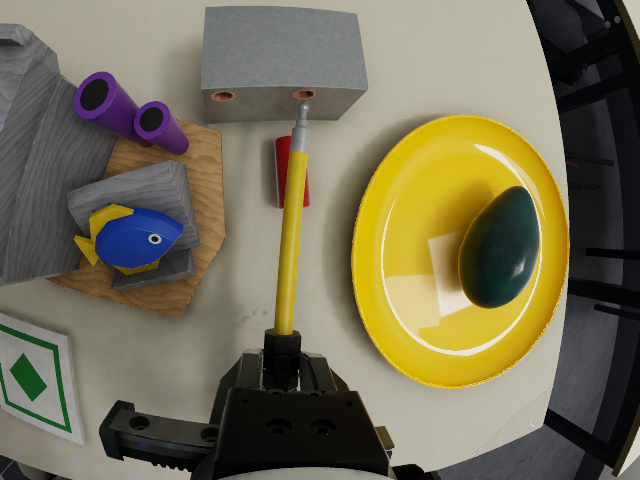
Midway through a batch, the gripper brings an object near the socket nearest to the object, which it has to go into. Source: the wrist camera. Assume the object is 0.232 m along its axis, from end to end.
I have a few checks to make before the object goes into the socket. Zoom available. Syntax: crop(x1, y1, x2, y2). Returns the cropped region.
crop(260, 70, 360, 170)
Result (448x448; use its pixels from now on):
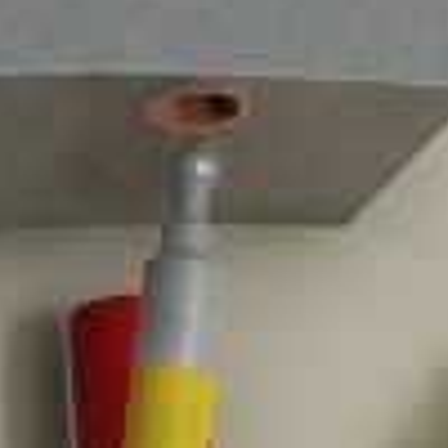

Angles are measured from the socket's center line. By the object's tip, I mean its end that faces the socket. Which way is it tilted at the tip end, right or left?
right

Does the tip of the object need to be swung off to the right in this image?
No.

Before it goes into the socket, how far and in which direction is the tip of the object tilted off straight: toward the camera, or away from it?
4° away from the camera

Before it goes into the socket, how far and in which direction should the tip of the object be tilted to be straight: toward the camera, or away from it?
4° toward the camera
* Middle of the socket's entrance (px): [197, 110]
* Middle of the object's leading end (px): [198, 135]
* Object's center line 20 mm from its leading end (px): [181, 291]
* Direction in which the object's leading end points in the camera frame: [0.09, -1.00, 0.03]
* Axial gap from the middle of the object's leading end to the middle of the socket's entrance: 3.5 mm
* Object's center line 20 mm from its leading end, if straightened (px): [211, 294]
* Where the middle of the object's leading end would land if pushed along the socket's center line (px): [196, 109]
